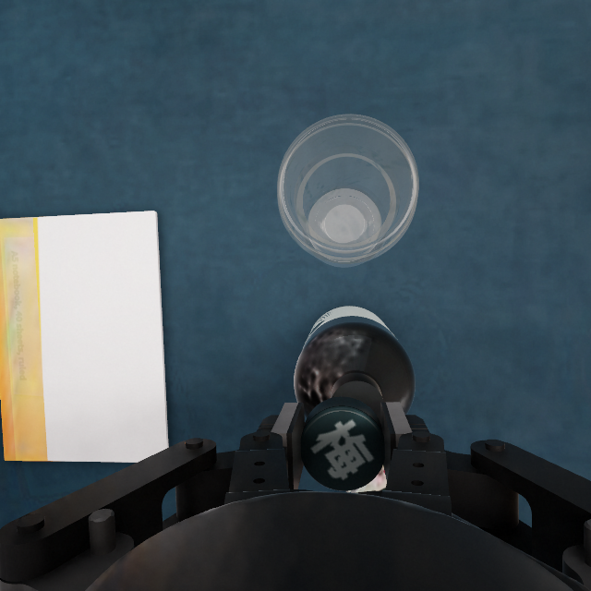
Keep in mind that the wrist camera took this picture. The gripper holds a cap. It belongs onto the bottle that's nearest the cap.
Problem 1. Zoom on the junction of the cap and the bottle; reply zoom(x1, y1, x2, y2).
zoom(280, 360, 430, 510)
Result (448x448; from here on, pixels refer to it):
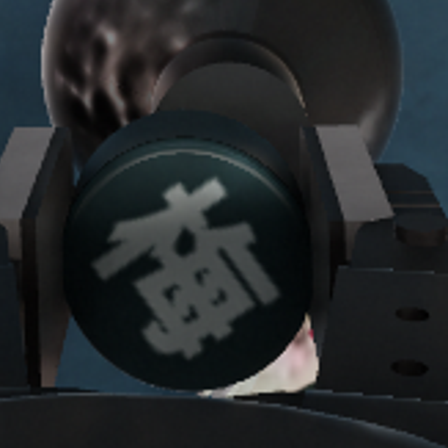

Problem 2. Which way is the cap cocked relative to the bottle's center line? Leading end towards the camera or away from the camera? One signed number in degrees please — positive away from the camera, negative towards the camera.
1

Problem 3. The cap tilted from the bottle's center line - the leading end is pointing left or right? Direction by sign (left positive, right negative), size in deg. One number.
-1

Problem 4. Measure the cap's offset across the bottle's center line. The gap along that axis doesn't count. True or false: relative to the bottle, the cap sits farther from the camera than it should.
True

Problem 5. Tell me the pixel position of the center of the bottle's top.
(230, 143)

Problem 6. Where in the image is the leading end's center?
(187, 226)

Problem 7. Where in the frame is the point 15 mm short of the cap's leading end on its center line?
(186, 268)

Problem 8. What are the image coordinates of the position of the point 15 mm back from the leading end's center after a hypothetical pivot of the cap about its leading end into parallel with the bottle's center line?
(187, 269)

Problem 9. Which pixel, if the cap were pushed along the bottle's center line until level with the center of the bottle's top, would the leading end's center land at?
(186, 153)
